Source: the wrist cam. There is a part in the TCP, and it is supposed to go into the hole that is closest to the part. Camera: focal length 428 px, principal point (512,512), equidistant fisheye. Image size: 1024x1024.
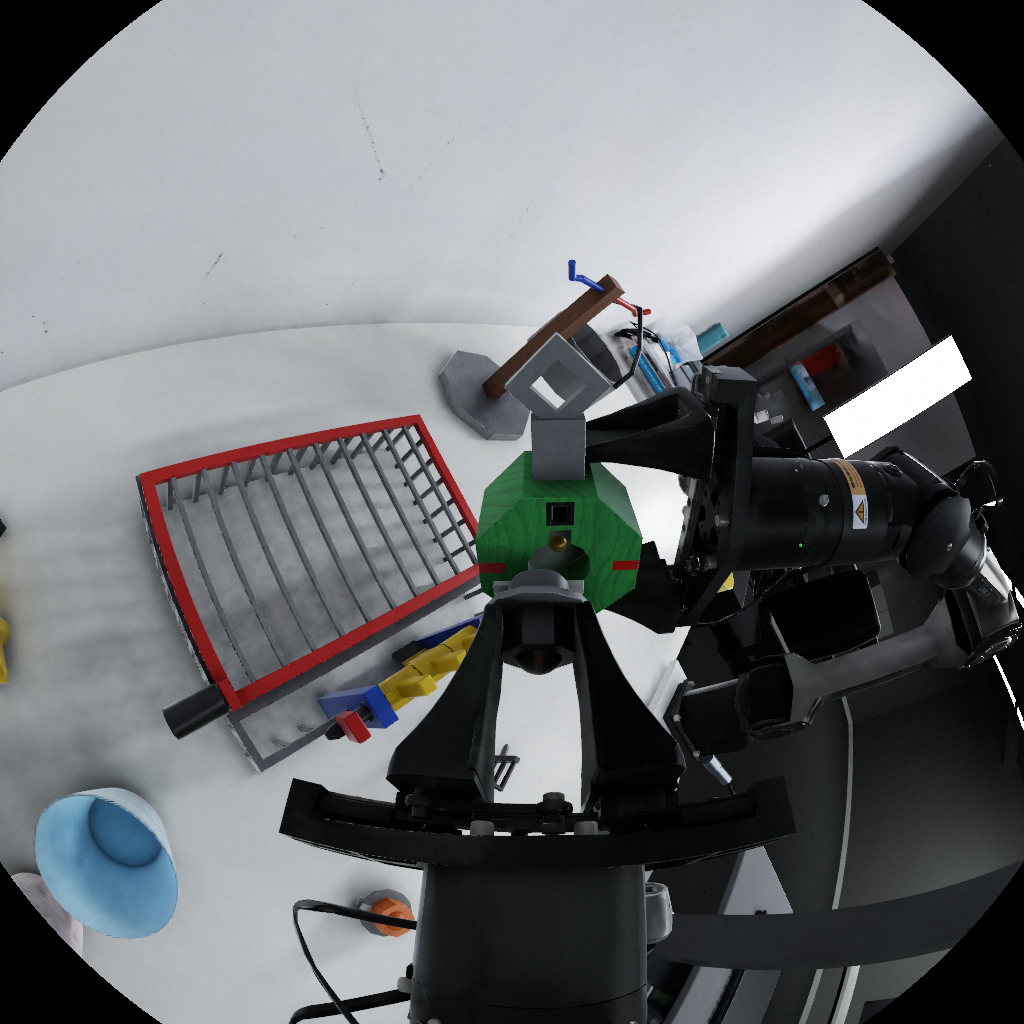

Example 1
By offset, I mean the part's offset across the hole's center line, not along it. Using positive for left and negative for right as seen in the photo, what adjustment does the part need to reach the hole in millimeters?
-8.6 mm
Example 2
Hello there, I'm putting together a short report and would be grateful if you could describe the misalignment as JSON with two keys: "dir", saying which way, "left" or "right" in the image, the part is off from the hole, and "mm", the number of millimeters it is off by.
{"dir": "left", "mm": 8.6}
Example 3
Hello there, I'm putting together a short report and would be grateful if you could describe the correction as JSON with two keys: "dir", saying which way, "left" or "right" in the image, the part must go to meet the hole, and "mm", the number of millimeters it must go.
{"dir": "right", "mm": 8.6}
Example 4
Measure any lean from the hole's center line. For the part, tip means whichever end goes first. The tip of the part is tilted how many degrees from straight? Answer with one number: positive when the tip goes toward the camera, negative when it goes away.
+15°
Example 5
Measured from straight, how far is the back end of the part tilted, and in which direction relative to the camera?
15°, away from the camera
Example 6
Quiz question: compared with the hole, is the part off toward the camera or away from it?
Away from it
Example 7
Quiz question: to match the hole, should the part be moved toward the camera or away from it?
Toward it
